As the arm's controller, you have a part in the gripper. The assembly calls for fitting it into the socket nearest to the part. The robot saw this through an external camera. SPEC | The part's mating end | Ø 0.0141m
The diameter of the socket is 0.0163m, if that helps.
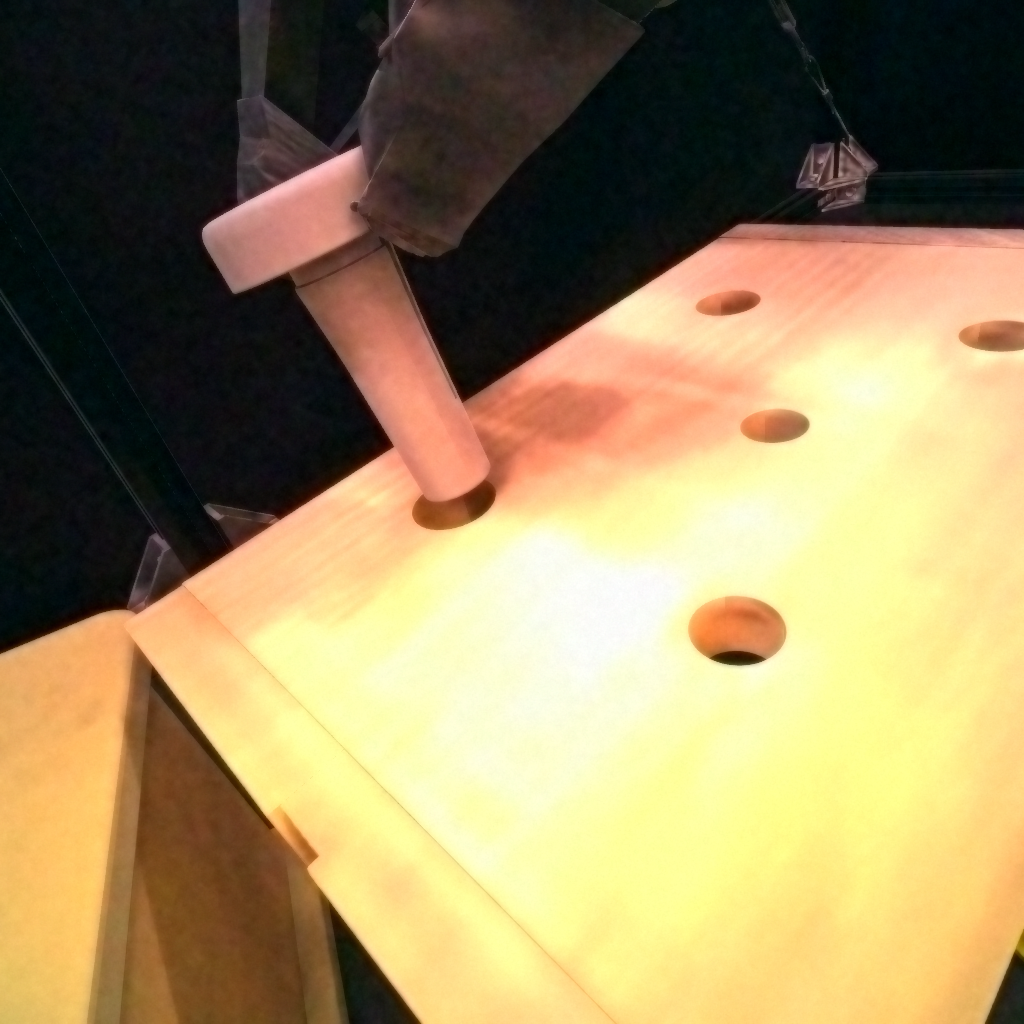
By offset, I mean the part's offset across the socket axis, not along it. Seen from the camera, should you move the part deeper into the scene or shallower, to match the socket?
Shallower

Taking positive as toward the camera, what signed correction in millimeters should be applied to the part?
+1.3 mm

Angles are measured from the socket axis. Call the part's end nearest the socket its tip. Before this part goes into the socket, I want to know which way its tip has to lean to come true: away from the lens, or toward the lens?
Away from the lens

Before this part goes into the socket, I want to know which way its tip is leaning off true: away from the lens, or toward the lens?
Toward the lens
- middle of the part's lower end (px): (458, 481)
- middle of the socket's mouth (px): (453, 502)
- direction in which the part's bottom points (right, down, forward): [0.40, 0.79, 0.47]
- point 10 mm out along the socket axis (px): (438, 458)
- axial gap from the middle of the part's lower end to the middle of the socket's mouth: 3.3 mm
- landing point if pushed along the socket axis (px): (462, 495)
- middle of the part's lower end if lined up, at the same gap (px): (448, 488)
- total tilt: 12 degrees
